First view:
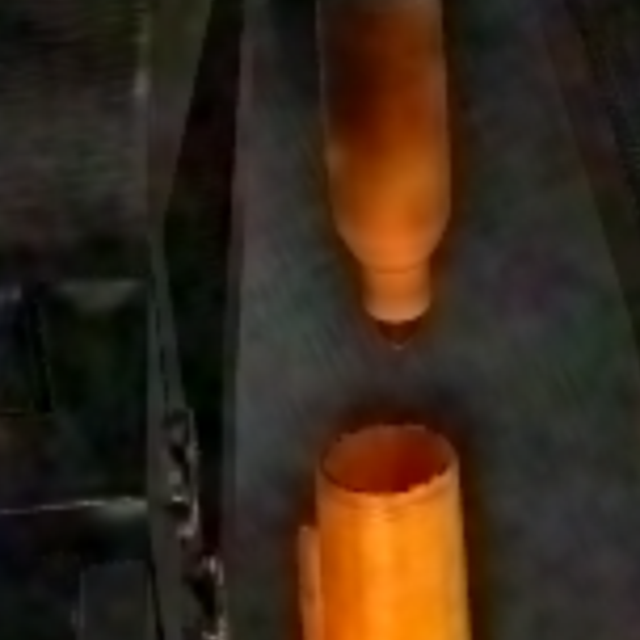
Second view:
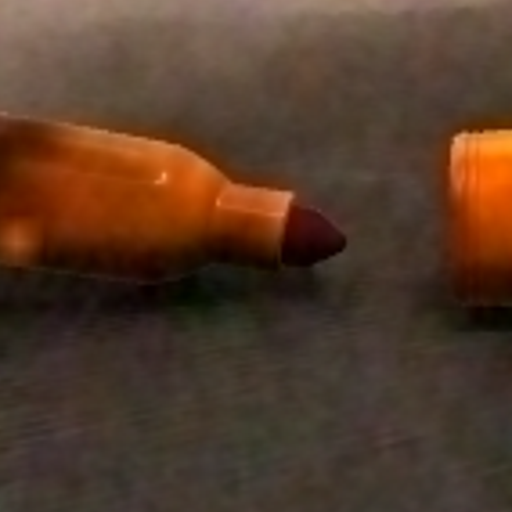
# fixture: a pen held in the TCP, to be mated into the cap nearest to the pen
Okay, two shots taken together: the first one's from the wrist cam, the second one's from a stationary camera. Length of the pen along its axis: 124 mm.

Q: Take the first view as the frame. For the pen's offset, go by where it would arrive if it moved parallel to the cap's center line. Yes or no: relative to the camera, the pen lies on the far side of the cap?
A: Yes
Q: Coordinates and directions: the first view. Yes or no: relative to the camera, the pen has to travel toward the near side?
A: Yes
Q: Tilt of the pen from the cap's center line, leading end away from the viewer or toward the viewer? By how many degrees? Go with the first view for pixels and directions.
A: away, 11.2°
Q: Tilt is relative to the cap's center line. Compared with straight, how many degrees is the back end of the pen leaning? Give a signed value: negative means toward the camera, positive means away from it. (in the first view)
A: -11.2°
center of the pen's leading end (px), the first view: (400, 345)
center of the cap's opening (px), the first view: (386, 457)
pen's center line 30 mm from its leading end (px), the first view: (381, 52)
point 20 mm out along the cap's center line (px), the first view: (372, 242)
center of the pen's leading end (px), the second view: (346, 243)
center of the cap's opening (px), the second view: (456, 218)
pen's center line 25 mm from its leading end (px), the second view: (22, 191)
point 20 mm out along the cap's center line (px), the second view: (193, 221)
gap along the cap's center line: 8.9 mm
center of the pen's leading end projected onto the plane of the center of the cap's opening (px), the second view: (459, 242)
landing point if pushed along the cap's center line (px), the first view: (405, 439)
